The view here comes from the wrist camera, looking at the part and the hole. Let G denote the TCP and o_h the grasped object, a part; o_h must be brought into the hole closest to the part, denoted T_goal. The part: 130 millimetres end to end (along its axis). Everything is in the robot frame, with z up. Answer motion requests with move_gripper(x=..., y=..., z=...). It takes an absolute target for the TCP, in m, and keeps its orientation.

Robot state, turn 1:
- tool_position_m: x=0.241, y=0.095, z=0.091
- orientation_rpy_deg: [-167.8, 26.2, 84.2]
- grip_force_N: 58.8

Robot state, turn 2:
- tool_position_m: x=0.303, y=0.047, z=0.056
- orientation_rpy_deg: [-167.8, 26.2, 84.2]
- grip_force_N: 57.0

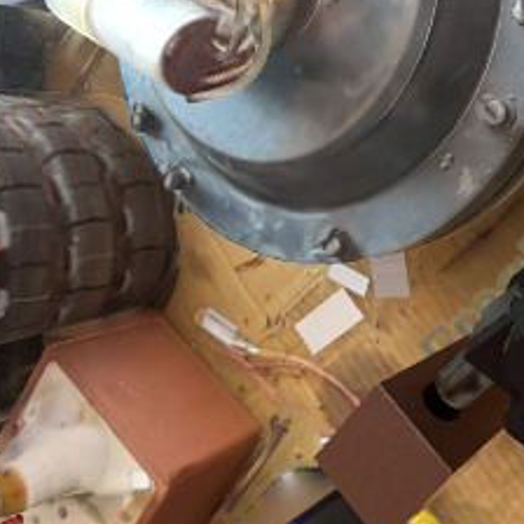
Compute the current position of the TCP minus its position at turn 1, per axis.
x=0.062, y=-0.048, z=-0.035
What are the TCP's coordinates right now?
x=0.303, y=0.047, z=0.056
